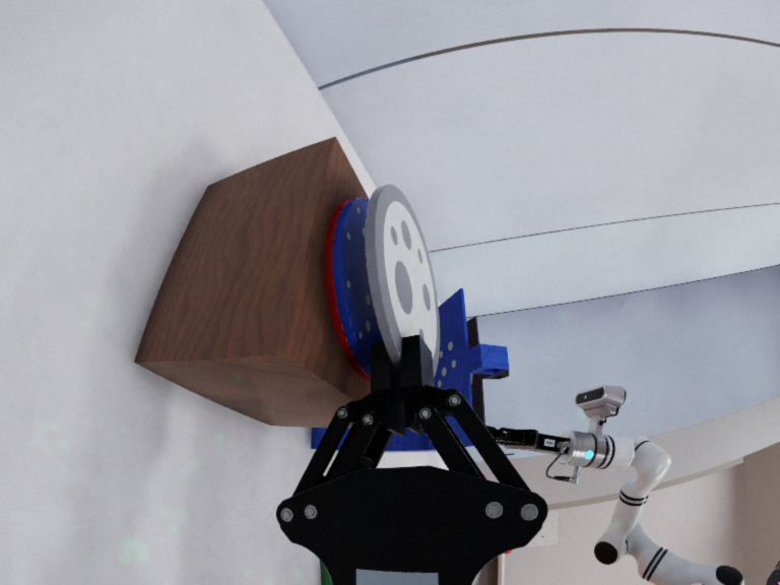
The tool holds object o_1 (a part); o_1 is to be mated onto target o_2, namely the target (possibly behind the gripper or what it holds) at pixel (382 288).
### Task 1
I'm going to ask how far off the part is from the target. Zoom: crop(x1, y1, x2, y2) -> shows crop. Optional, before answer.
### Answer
crop(130, 150, 520, 540)
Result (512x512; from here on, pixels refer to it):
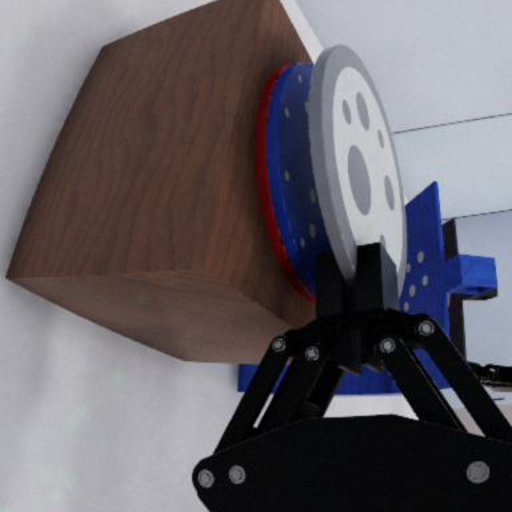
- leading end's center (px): (363, 177)
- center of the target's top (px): (331, 181)
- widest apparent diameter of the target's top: 242 px
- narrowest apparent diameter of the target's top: 80 px
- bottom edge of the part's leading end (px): (385, 304)
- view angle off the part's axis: 74 degrees
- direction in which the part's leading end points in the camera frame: [-0.93, 0.17, 0.32]
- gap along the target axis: 15.5 mm
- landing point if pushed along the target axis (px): (321, 183)
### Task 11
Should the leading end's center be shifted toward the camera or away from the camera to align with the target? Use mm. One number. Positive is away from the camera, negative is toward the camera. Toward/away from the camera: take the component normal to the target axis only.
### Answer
11.3
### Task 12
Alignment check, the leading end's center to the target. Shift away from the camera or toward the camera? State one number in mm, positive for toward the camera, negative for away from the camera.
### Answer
-11.3
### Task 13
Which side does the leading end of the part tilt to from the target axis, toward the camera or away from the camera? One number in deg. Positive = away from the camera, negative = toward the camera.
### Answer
1
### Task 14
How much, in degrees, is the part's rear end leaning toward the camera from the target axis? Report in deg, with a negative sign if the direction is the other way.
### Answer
1
